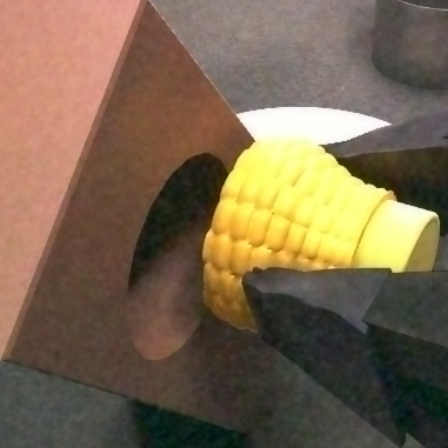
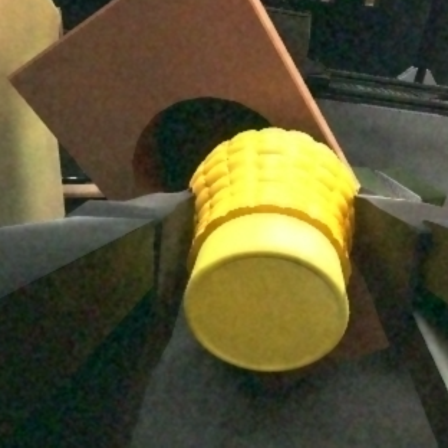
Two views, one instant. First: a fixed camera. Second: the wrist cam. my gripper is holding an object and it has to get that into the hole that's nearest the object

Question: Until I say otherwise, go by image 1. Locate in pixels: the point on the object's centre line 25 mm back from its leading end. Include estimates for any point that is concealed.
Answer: [361, 262]

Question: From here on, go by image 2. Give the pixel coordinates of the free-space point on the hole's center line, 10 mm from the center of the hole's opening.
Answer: [205, 195]

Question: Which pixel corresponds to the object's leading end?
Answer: [272, 200]

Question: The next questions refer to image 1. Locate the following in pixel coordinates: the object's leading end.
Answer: [245, 226]

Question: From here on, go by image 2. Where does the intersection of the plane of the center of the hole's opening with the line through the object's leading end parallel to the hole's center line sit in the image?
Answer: [272, 190]

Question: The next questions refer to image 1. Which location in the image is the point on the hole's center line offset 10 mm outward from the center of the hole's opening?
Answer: [230, 272]

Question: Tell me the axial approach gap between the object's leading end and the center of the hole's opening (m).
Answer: 0.0052 m

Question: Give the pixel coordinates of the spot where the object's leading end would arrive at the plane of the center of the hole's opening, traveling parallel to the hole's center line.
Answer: [223, 220]

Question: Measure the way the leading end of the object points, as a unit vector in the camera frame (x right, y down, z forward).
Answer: [-0.88, -0.31, 0.36]

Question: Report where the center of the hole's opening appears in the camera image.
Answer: [184, 258]

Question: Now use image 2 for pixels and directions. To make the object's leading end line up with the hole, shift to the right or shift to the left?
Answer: left

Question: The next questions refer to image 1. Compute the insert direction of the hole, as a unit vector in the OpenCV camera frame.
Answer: [-0.88, -0.29, 0.37]

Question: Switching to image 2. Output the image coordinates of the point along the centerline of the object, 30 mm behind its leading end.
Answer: [267, 288]

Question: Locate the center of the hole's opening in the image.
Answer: [212, 176]

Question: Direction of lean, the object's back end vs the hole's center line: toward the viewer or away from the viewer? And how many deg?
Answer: away, 1°

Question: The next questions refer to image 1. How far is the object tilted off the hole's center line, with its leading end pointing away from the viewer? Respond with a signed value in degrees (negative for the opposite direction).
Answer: 0

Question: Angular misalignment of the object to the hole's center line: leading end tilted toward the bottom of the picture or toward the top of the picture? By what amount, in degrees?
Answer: up, 1°
